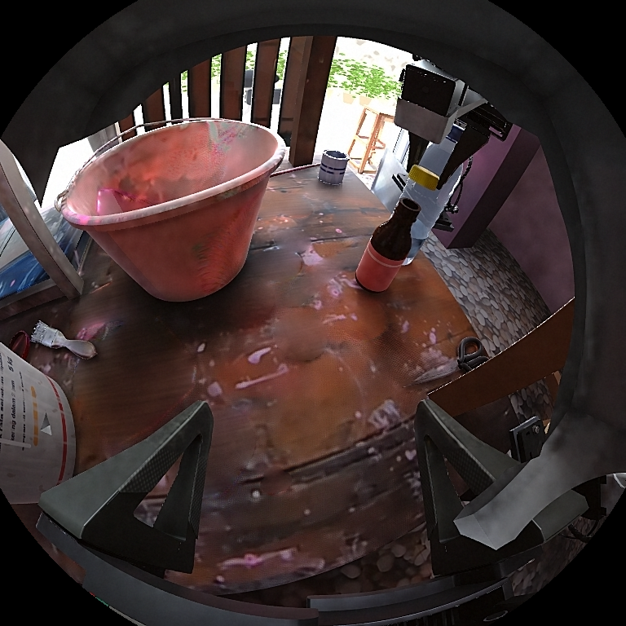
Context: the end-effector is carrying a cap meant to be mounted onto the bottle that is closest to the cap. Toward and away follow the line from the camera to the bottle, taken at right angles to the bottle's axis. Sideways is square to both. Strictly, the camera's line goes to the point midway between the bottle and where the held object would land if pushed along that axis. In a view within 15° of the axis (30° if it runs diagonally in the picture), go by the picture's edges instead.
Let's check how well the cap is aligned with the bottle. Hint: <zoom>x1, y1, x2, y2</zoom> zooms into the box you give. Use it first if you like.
<zoom>360, 140, 460, 240</zoom>
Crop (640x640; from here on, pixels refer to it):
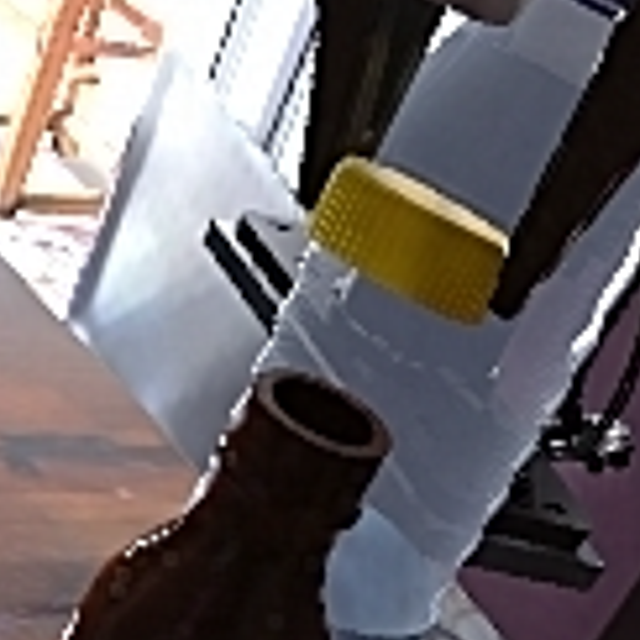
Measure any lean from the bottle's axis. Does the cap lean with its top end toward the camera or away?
away
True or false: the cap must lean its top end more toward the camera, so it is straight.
True
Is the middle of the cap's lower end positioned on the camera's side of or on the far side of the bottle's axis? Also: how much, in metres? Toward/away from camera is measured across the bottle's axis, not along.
Far side, 0.0020 m
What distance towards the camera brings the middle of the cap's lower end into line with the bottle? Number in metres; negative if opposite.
0.0020
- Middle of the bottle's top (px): [323, 411]
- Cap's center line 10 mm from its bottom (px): [420, 221]
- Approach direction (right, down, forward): [-0.16, 0.53, 0.83]
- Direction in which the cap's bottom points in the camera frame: [-0.26, 0.63, 0.73]
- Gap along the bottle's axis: 0.0275 m
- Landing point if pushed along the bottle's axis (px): [328, 409]
